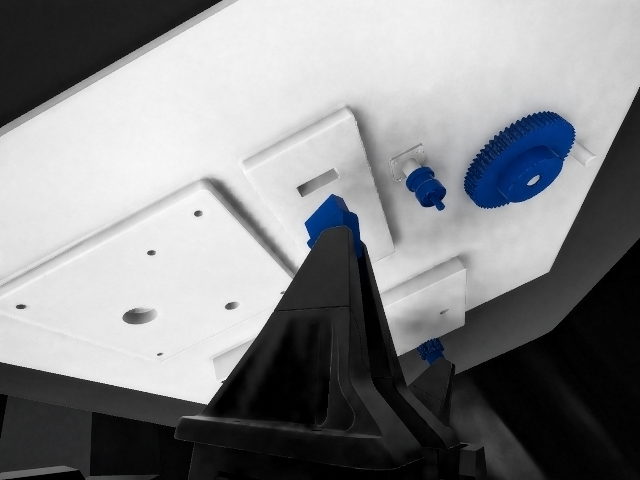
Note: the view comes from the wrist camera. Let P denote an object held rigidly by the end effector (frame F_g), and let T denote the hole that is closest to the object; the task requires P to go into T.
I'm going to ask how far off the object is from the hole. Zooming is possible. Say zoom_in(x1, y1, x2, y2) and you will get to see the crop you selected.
zoom_in(250, 140, 350, 240)
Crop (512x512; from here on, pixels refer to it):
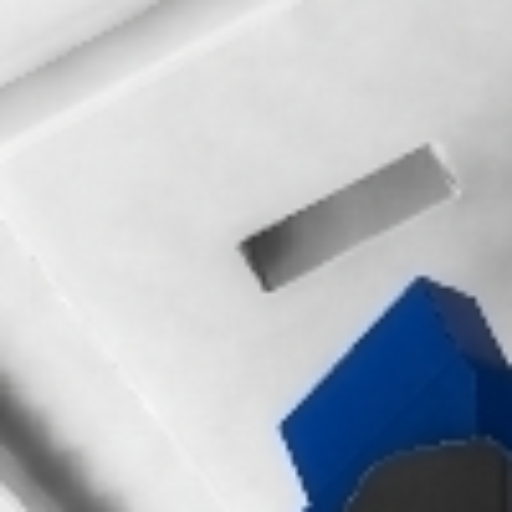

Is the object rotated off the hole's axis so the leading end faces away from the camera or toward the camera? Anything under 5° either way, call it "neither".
neither
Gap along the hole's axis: 19.1 mm

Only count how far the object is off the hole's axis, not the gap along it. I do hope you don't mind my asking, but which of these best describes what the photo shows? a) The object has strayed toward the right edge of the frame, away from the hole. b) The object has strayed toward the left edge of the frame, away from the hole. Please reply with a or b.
b

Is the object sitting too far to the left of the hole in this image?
Yes
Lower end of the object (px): [374, 363]
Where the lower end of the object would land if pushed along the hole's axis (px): [300, 209]
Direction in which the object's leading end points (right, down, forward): [-0.32, -0.76, 0.56]
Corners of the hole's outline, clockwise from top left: [237, 243], [437, 139], [461, 195], [267, 295]

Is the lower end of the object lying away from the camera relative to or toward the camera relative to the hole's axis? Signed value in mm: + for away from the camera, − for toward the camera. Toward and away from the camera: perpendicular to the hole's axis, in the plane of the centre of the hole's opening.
-3.9

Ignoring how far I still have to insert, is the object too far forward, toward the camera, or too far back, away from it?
It's too far forward.

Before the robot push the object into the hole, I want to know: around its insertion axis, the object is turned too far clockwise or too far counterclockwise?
Too far counterclockwise

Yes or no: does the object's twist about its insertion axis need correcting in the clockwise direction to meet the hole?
Yes
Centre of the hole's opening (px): [350, 219]
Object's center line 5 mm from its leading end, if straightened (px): [396, 407]
